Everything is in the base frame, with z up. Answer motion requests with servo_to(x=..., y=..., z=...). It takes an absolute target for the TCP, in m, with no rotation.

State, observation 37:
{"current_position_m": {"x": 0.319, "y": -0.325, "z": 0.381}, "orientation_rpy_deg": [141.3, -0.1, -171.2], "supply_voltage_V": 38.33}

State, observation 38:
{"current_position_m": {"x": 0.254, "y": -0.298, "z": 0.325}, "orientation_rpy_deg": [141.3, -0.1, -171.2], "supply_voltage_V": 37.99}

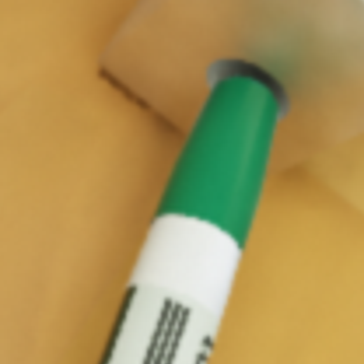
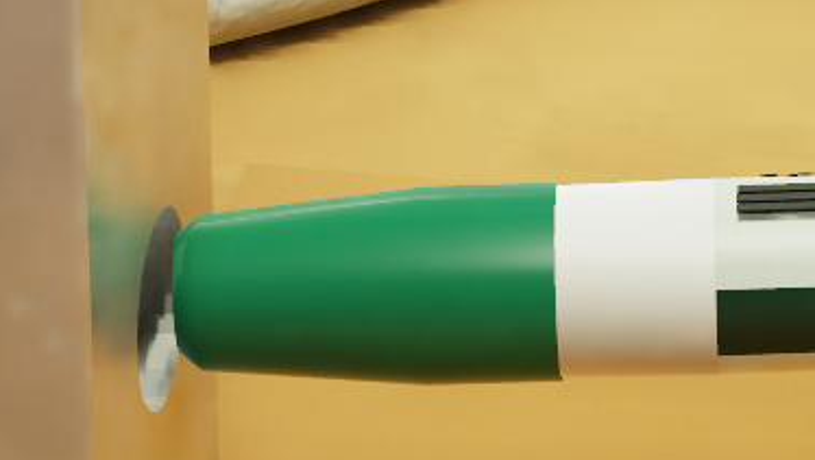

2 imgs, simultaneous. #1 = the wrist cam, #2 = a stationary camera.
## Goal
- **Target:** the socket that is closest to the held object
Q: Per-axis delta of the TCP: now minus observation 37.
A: {"x": -0.065, "y": 0.027, "z": -0.056}
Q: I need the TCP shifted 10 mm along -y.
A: servo_to(x=0.254, y=-0.308, z=0.325)
